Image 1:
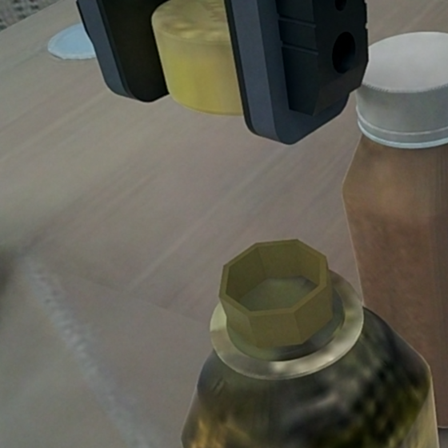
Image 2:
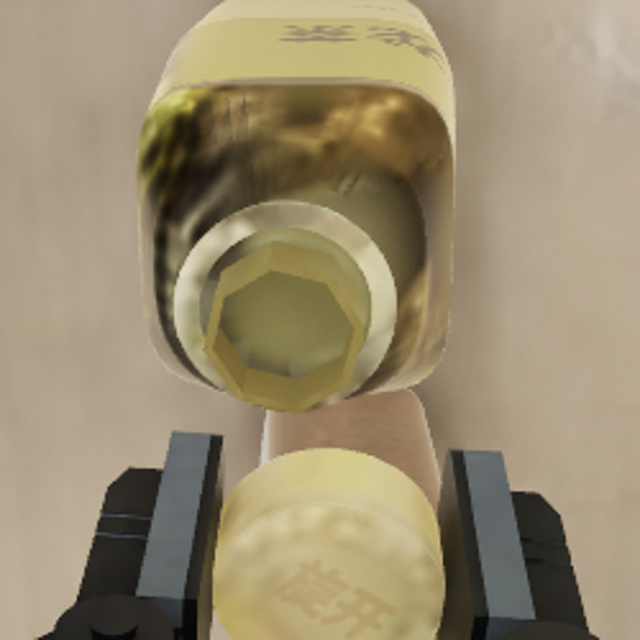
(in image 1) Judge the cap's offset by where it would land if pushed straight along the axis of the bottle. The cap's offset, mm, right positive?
4.6 mm
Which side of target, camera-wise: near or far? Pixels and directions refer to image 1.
Far.
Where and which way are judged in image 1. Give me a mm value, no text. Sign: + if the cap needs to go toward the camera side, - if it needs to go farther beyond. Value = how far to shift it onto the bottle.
15.5
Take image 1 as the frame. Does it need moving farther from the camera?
No.
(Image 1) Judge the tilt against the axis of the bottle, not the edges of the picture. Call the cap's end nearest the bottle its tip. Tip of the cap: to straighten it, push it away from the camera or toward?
Away
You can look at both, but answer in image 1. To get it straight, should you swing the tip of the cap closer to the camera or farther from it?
farther
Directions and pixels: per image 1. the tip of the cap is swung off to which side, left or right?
left
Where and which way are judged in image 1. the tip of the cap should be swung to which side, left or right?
right
